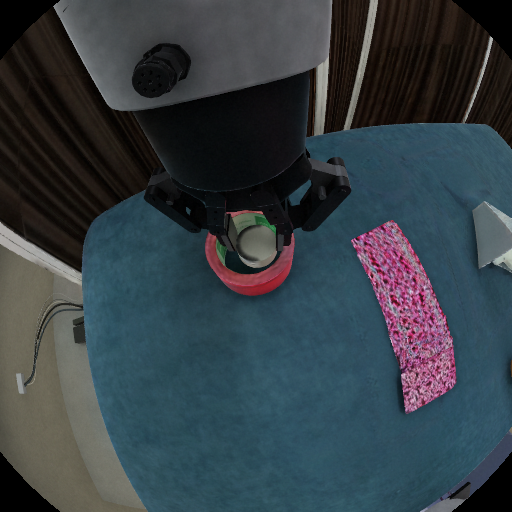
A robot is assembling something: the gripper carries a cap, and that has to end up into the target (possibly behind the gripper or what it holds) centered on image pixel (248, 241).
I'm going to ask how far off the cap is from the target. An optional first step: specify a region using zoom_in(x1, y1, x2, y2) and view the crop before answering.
zoom_in(160, 170, 320, 330)
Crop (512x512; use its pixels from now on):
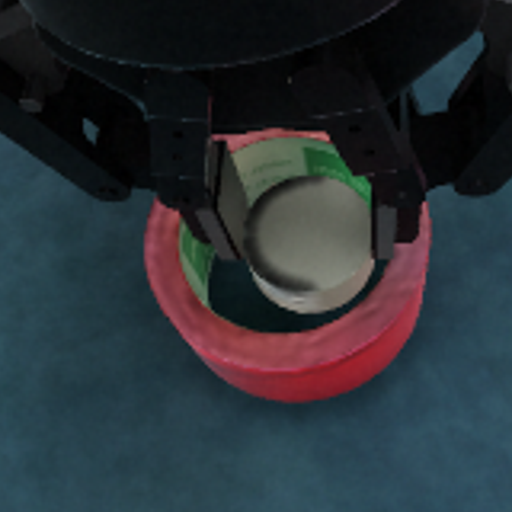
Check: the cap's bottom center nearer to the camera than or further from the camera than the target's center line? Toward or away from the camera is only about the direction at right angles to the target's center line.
nearer
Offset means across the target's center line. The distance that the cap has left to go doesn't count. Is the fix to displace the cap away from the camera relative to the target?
Yes
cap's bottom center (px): [312, 255]
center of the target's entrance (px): [283, 228]
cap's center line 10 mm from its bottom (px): [309, 242]
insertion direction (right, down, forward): [0.09, 0.38, 0.92]
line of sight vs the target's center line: 27 degrees
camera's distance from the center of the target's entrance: 24.3 cm
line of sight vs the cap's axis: 26 degrees
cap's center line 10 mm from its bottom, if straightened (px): [309, 242]
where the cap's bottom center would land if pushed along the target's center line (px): [313, 261]
